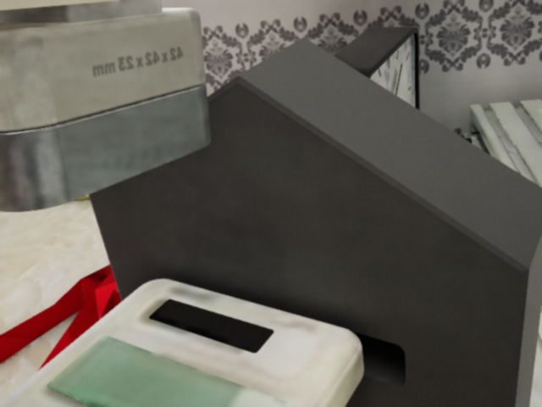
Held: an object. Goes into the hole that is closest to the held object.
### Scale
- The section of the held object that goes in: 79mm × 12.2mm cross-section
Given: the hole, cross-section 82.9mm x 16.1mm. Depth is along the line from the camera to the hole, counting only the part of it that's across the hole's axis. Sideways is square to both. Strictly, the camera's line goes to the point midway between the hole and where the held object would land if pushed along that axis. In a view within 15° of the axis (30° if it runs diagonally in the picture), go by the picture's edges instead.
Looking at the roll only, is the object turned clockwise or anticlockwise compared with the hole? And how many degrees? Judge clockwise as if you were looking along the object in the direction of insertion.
Anticlockwise, 1°
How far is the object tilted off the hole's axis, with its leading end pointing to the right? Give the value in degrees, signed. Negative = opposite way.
+1
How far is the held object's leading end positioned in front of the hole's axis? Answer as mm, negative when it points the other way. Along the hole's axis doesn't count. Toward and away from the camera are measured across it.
+1.7
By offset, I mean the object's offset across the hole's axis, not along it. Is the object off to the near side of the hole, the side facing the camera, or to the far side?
near
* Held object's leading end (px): (252, 313)
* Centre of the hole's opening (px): (276, 329)
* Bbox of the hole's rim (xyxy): [168, 279, 405, 389]
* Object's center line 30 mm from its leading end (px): (192, 379)
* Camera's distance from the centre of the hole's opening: 18.9 cm
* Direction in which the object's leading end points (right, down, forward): [0.52, -0.46, 0.72]
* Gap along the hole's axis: 2.9 mm
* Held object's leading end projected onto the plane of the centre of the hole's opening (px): (257, 308)
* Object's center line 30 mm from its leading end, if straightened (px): (194, 381)
